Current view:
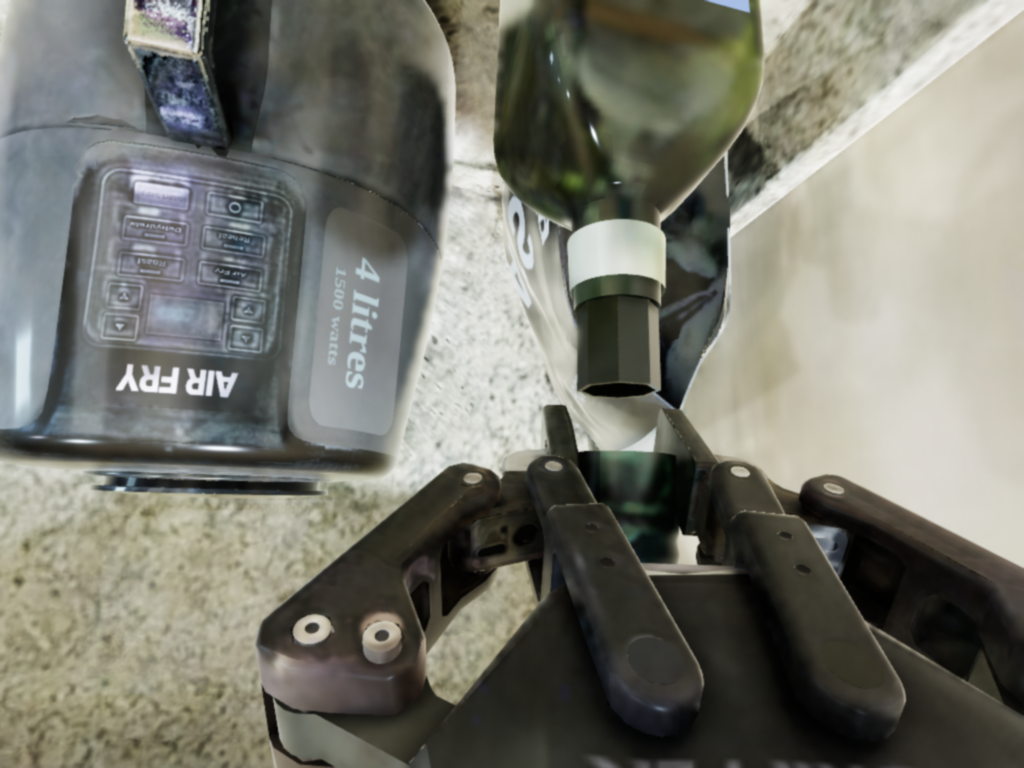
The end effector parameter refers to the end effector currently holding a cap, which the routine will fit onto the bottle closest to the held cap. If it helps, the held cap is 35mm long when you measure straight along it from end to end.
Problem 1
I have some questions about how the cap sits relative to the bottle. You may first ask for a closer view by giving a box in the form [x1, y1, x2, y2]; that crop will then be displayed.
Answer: [490, 300, 770, 580]
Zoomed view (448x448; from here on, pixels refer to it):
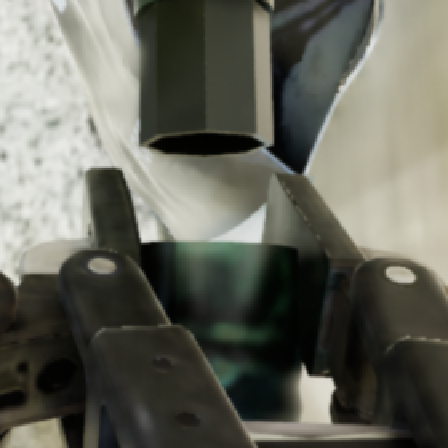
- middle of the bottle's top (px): (205, 144)
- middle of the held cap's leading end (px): (207, 248)
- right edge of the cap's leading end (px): (298, 250)
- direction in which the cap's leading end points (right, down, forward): [0.03, -0.98, 0.21]
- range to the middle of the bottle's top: 17.0 cm

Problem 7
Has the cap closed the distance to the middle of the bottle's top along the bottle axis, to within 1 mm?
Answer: no
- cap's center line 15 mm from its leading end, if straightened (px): (209, 335)
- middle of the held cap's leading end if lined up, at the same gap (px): (207, 254)

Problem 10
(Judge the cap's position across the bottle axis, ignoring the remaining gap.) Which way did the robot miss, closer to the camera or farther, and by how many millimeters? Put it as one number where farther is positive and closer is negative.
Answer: -10.8 mm

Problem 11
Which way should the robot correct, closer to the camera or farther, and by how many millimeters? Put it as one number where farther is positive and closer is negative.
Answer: +10.8 mm
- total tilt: 0°
